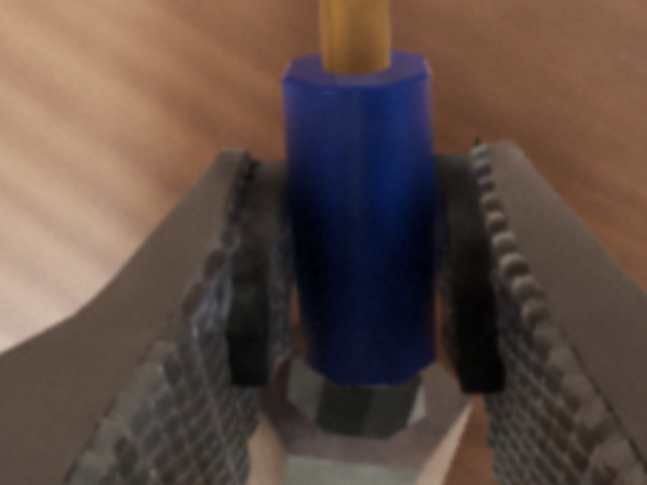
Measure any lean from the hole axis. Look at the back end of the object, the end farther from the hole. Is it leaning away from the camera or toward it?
Away

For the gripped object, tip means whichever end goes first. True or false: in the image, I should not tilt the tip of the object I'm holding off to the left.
False

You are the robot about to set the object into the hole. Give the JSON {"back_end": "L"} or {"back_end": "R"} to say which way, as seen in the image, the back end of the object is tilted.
{"back_end": "L"}
